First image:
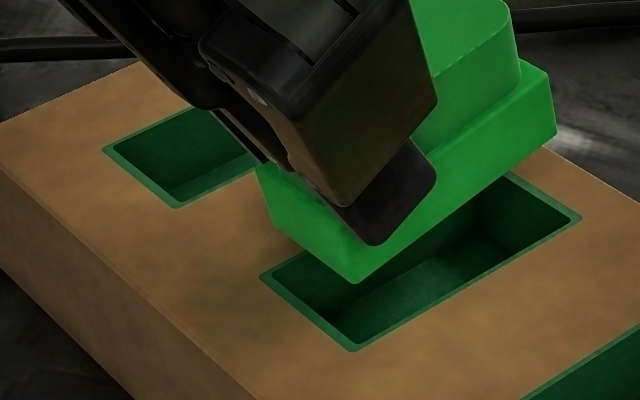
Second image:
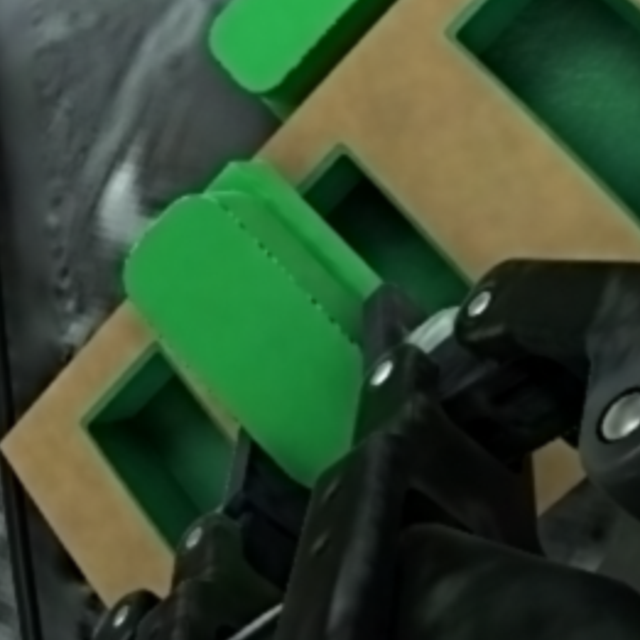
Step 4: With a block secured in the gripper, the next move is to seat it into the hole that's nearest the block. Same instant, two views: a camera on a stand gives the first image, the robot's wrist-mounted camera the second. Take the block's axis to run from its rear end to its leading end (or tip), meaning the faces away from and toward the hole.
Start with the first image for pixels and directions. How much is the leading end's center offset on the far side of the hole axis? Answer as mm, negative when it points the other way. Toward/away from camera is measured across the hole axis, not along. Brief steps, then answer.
The first image: leading end at (415, 178), hole at (422, 247)
The second image: leading end at (315, 311), hole at (386, 303)
Let g be the gap along the axis, d the offset away from the first image's camera, and s the offset to the right in the first image
s ≈ -0.8 mm
In the first image it looks 16.0 mm out along the axis: 0.78 g + 0.63 d = 16.0
In the second image it looks 15.4 mm out along the axis: 0.32 g + 0.95 d + 0.03 s = 15.4
Solving: g = 10.2 mm, d = 12.8 mm
Answer: +12.8
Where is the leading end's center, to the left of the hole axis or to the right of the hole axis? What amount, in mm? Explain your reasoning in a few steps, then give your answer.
Leading end at (415, 178), hole at (422, 247)
Gap along the axis ≈ 10.2 mm
Pushed straight in, it lands at (417, 213)
Its miss has a component of 3.7 px left
Scale that way ≈ 4.32 px/mm
Offset = 3.7 / 4.32 = 0.9 mm
Answer: left, 0.9 mm
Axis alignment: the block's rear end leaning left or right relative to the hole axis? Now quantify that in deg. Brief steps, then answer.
Leading end at (415, 178)
10 mm back along its center line: (407, 146)
If it were straight, that would be at (414, 142)
The difference has a component of 6.7 px left
At about 4.4 px/mm, that's 6.7 / 4.4 = 1.5 mm
Its rear end leans asin(1.5 / 10) = 9° that way, so its leading end points right
Answer: left, 9 degrees
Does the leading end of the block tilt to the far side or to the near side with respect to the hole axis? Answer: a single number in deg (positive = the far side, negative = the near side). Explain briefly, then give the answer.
If it were straight, the block would be seen about 54° from end-on
It's seen about 48° from end-on
Its rear end leans 54 - 48 = 6° to the near side, so its leading end points to the far side
Answer: +6
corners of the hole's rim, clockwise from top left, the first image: (268, 274), (479, 160), (573, 220), (357, 345)
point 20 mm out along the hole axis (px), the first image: (419, 176)
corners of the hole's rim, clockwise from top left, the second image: (344, 151), (536, 361), (427, 459), (251, 249)
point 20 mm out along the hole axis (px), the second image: (354, 304)
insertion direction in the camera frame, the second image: [0.44, 0.07, 0.90]
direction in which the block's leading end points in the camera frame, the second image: [0.33, -0.08, 0.94]
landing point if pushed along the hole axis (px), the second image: (333, 310)
